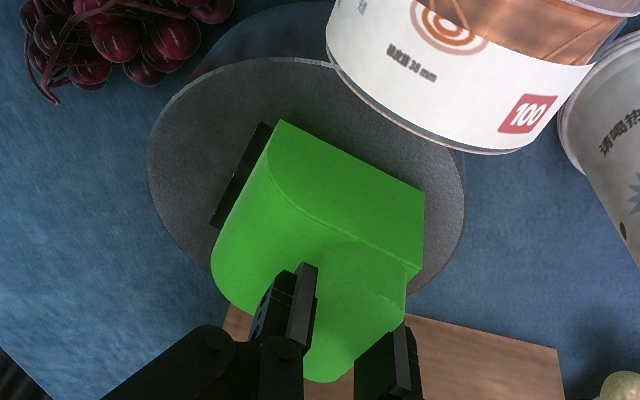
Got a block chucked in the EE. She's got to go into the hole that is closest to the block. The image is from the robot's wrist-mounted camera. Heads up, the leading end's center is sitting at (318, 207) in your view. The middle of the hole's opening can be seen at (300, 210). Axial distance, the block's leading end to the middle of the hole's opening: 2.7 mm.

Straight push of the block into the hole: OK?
Not yet. Shift the block 7 mm left and 7 mm away from the camera. Then push it straight in.
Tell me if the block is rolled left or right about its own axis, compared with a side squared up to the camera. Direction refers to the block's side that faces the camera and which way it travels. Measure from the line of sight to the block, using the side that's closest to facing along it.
right
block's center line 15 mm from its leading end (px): (311, 233)
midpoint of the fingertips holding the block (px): (338, 314)
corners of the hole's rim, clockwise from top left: (259, 120), (404, 194), (332, 282), (208, 224)
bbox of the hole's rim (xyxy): [208, 120, 404, 282]
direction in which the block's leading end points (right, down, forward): [0.17, -0.65, 0.74]
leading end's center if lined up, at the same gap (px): (298, 214)
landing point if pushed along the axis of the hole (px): (319, 203)
